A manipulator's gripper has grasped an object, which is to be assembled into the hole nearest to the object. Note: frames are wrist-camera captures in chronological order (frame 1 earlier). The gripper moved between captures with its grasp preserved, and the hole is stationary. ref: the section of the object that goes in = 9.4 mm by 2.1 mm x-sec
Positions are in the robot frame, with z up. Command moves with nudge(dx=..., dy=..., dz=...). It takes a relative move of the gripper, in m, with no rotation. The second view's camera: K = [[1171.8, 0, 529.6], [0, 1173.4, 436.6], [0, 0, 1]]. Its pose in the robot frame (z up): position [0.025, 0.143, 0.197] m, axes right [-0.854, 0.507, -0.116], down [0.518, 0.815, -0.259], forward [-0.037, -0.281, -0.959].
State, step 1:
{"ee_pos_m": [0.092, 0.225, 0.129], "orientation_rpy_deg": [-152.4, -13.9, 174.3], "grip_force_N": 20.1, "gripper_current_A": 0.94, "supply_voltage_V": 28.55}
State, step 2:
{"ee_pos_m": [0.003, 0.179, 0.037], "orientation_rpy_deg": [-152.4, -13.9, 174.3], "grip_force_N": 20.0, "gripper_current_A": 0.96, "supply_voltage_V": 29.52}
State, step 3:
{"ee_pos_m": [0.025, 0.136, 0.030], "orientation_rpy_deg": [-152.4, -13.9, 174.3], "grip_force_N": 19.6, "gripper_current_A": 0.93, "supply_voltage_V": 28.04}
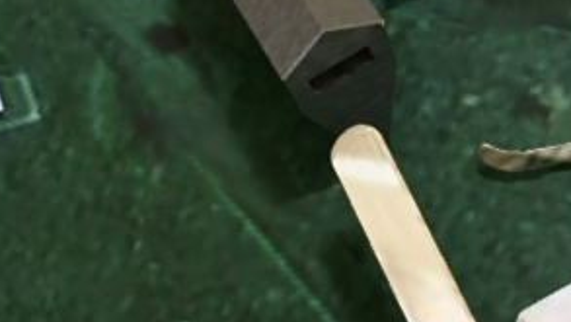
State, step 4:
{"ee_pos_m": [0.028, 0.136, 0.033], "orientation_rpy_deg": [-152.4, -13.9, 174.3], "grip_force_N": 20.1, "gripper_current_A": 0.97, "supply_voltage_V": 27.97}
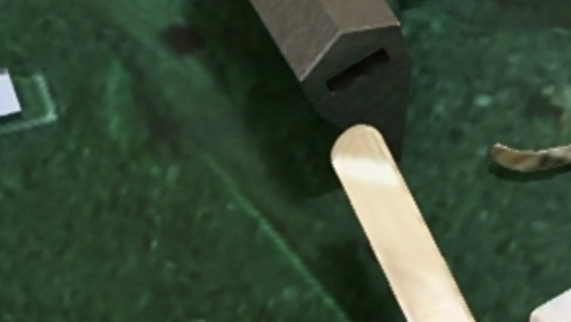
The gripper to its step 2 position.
nudge(dx=-0.025, dy=0.043, dz=0.004)
